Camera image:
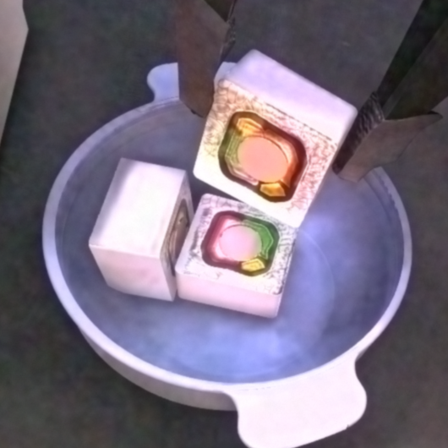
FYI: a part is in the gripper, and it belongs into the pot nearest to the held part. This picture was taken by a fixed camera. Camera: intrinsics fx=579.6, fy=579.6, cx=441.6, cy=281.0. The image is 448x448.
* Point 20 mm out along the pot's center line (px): (252, 190)
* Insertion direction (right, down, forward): [-0.34, 0.46, 0.82]
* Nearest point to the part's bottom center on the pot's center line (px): (250, 207)
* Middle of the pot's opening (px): (248, 224)
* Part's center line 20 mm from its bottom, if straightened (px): (263, 147)
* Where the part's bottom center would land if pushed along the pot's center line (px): (256, 202)
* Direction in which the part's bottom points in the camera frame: [-0.48, 0.59, 0.65]
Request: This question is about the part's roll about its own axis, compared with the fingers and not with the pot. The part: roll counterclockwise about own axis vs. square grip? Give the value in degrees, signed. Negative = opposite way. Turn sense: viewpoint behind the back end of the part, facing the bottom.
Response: -14
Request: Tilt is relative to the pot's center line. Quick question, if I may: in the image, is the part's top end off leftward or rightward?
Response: It is off 10° rightward.
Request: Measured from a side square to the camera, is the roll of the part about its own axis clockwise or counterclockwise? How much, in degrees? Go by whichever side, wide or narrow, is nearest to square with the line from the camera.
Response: 9° clockwise
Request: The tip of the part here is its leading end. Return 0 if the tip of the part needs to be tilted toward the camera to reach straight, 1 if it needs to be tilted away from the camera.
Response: 1
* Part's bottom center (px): (259, 185)
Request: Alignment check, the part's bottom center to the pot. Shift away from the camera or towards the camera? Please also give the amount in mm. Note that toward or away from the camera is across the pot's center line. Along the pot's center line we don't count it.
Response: 9.6 mm towards
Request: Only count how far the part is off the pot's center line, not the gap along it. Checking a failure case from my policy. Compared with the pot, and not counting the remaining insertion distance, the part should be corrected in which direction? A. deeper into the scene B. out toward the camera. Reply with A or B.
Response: B
